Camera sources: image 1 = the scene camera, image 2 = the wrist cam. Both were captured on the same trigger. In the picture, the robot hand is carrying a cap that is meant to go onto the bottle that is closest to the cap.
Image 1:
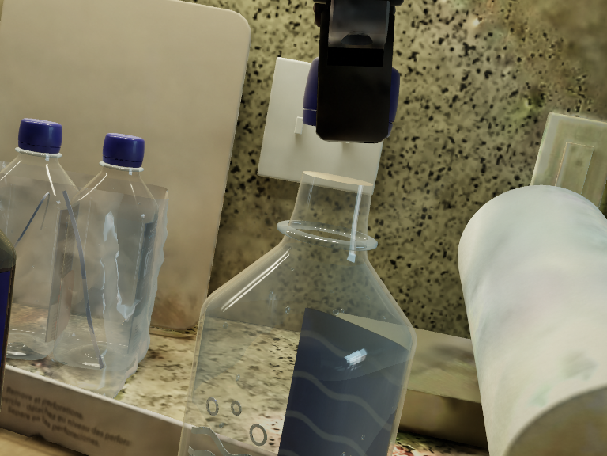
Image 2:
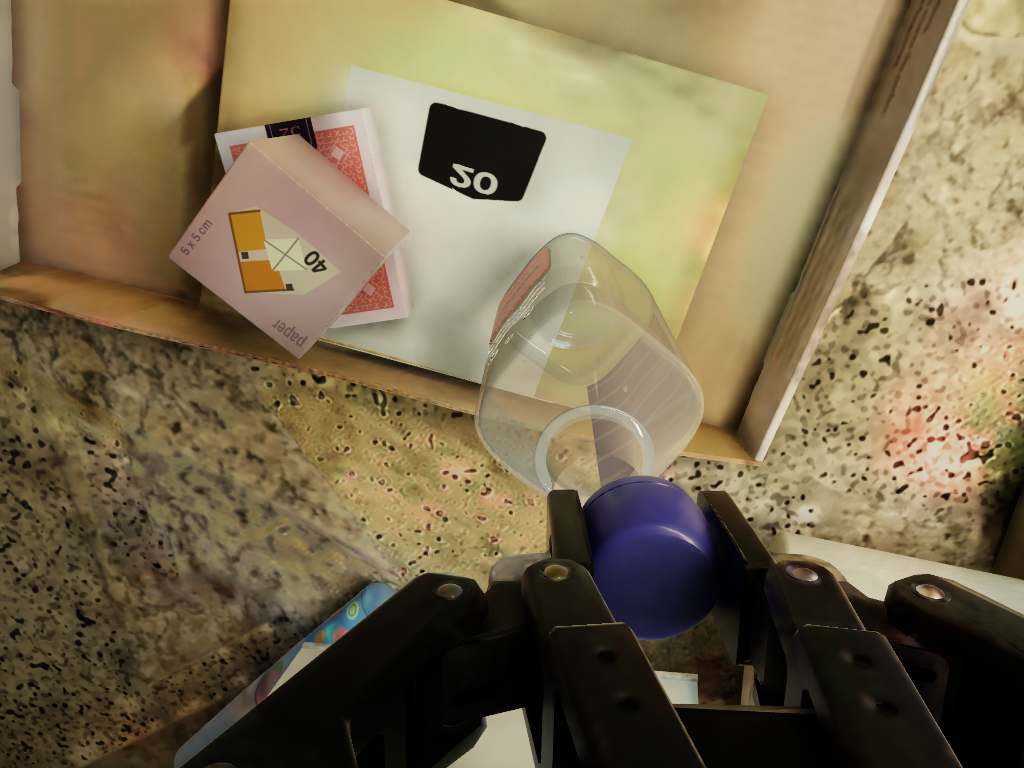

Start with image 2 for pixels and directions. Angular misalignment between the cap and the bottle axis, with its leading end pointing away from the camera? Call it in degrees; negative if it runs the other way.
1
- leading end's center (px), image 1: (345, 130)
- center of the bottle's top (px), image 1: (337, 178)
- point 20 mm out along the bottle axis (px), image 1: (349, 115)
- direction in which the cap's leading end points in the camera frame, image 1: [-0.16, 0.98, 0.15]
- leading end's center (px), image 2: (637, 529)
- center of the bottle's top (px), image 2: (598, 495)
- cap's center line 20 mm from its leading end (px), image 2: (652, 582)
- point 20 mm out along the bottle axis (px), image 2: (605, 541)
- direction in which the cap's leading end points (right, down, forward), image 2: [0.02, -0.35, 0.94]
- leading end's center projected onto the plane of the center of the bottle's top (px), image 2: (630, 495)
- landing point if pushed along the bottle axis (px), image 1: (337, 175)
